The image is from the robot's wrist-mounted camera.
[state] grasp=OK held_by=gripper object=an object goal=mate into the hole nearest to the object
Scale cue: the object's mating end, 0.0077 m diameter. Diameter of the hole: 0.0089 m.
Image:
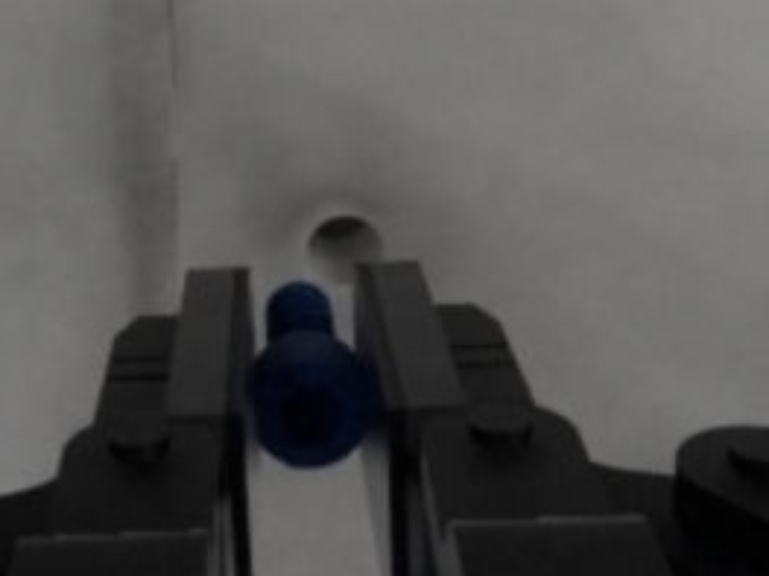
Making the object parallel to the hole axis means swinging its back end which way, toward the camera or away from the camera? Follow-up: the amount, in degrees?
Away, 5°
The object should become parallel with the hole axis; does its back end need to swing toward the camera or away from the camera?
Away
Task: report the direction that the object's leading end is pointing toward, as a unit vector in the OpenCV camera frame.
[-0.01, -0.30, 0.96]
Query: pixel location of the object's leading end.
(298, 311)
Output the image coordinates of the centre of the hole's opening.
(344, 251)
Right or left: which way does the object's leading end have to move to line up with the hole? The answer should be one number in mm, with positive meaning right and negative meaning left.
7
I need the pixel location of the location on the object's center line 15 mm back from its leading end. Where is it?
(304, 367)
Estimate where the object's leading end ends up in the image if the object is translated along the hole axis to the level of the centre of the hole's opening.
(293, 273)
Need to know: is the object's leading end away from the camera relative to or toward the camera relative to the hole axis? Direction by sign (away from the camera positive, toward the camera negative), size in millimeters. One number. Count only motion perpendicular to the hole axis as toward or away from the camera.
2
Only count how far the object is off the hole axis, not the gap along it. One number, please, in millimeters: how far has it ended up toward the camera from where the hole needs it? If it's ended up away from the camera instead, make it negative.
-2 mm
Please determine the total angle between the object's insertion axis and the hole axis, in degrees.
5°
